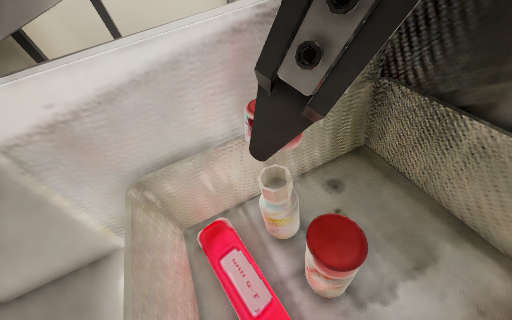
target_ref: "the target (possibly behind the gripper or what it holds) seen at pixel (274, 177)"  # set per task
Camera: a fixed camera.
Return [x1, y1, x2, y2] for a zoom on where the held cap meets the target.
[190, 90, 320, 220]
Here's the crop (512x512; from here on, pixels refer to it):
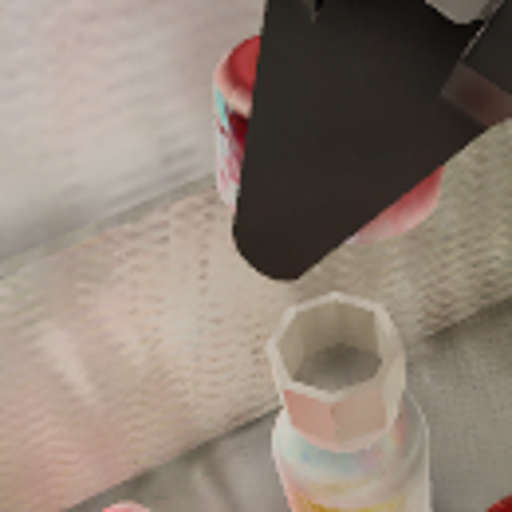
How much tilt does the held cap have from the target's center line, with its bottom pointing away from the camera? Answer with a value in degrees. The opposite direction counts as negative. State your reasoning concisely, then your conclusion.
If it were straight, the held cap would be seen about 48° from end-on
It's seen about 60° from end-on
Its upper end leans 60 - 48 = 12° away from the camera, so its bottom points towards the camera
Final answer: -12
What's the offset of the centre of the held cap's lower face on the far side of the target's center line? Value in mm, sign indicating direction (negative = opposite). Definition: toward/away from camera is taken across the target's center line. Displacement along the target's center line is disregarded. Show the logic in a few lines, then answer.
Bottom at (326, 184), target at (333, 344)
Gap along the axis ≈ 28.4 mm
Pushed straight on, it lands at (350, 346)
Its miss has a component of 5.0 px towards the camera
Scale that way ≈ 6.25 px/mm
Offset = 5.0 / 6.25 = 0.8 mm
Final answer: -0.8
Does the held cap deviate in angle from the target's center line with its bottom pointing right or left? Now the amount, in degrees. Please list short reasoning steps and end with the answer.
Bottom at (326, 184)
10 mm back along its center line: (334, 94)
If it were straight, that would be at (315, 107)
The difference has a component of 21.0 px right
At about 10.57 px/mm, that's 21.0 / 10.57 = 2.0 mm
Its upper end leans asin(2.0 / 10) = 12° that way, so its bottom points left
Final answer: left, 12°
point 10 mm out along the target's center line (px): (325, 295)
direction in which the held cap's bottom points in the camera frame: [-0.02, 0.80, 0.60]
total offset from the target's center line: 2.2 mm
